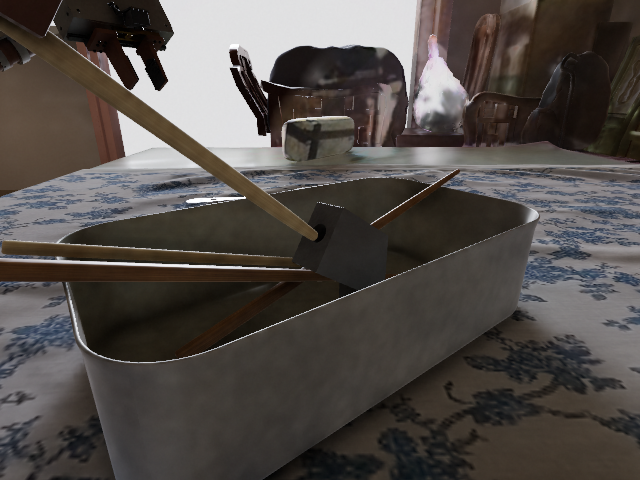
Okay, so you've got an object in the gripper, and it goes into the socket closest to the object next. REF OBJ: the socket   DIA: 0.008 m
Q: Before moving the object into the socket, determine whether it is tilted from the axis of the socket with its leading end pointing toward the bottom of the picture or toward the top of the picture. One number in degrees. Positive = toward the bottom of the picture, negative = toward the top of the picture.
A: 6

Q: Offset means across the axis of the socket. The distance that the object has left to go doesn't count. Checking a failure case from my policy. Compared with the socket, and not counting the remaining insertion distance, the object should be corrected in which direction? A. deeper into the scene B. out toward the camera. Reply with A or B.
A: A

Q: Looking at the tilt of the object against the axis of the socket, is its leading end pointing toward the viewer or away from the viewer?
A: Away

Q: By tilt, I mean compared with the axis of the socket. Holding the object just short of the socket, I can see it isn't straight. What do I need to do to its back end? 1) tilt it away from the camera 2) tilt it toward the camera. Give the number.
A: 1

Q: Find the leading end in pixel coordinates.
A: (314, 236)

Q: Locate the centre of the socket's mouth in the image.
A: (318, 233)

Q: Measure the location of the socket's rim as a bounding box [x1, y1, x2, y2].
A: [310, 223, 326, 242]

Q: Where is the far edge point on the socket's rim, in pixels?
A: (312, 230)

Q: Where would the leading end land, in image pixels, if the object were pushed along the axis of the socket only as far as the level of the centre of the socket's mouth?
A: (323, 241)

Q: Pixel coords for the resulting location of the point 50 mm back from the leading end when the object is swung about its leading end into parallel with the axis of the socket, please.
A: (198, 177)
